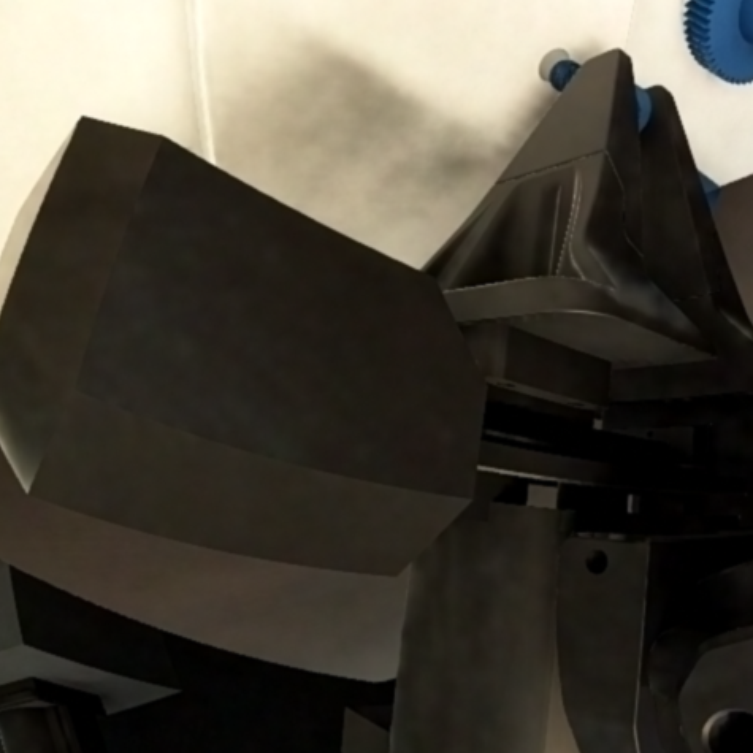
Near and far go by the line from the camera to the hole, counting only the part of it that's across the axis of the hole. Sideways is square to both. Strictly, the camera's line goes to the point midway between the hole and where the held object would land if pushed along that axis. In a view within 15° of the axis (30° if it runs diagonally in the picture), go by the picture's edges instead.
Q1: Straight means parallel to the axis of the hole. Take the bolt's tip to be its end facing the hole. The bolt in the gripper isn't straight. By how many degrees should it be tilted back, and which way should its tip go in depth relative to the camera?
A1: 10°, tip toward the camera
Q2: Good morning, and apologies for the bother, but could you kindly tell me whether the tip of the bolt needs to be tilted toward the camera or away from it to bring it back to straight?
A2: Toward
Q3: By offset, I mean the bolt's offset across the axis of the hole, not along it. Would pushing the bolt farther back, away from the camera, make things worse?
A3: Yes
